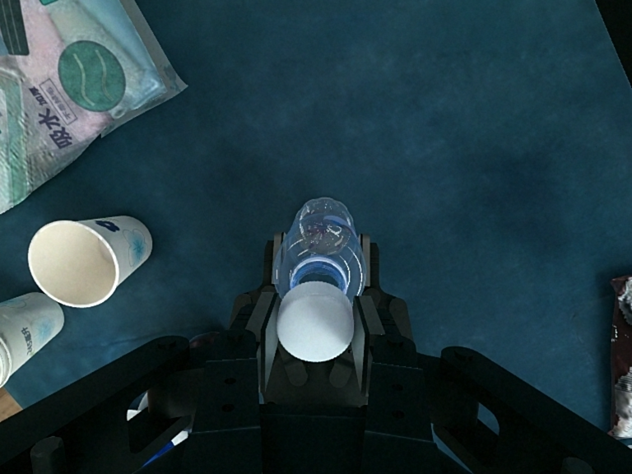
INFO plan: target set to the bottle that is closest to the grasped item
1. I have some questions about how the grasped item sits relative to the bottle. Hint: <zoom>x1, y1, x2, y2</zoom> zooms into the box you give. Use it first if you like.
<zoom>220, 220, 390, 390</zoom>
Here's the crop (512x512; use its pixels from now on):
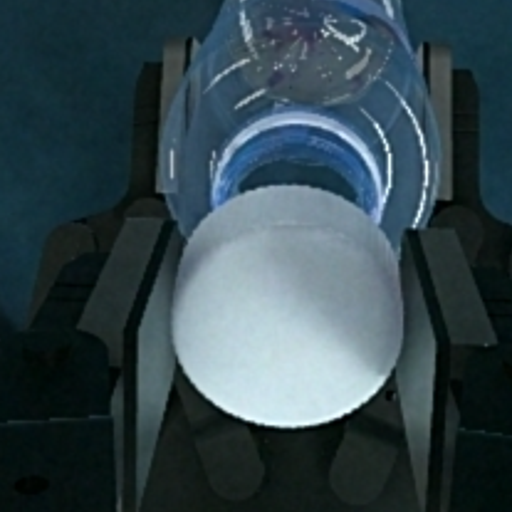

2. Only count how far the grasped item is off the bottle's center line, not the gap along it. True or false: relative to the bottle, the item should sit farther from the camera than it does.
True

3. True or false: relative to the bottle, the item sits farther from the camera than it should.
False

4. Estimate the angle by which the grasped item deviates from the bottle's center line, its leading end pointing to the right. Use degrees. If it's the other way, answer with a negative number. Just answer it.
-1

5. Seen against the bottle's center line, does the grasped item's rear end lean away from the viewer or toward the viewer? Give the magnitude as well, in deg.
5 degrees away
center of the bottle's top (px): [294, 224]
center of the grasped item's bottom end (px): [288, 285]
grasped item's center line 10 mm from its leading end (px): [287, 323]
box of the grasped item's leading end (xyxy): [177, 183, 400, 381]
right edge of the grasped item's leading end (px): [400, 295]
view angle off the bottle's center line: 22 degrees
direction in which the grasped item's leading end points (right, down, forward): [0.02, -0.31, 0.95]
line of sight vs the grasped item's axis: 30 degrees
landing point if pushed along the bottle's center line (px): [297, 197]
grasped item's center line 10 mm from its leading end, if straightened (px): [285, 317]
